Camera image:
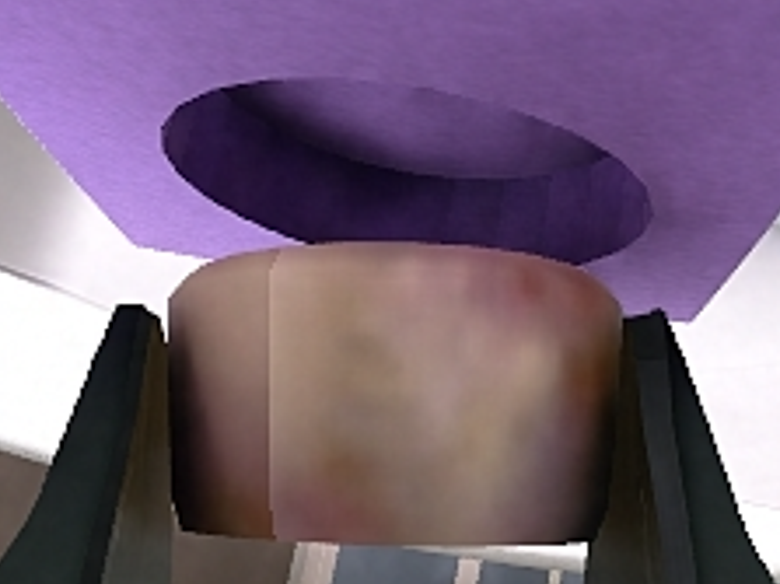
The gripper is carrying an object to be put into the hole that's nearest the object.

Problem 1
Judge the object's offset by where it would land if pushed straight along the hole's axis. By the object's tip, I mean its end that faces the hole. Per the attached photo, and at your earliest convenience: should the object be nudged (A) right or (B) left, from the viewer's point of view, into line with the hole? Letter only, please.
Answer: B

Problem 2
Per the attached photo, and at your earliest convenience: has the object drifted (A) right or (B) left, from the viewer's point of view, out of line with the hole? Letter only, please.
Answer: A

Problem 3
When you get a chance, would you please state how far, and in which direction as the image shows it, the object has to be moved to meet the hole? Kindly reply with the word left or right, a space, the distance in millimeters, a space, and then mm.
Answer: left 1.4 mm

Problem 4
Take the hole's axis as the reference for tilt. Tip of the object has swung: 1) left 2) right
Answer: 1

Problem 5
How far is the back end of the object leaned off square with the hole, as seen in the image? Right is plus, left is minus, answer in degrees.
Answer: 8°

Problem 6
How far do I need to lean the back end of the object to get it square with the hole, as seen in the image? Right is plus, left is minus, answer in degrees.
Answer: -8°

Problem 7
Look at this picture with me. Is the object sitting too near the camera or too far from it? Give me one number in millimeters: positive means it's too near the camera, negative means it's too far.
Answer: -10.5 mm

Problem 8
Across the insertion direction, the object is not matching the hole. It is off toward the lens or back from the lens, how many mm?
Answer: Back from the lens, 10.5 mm.
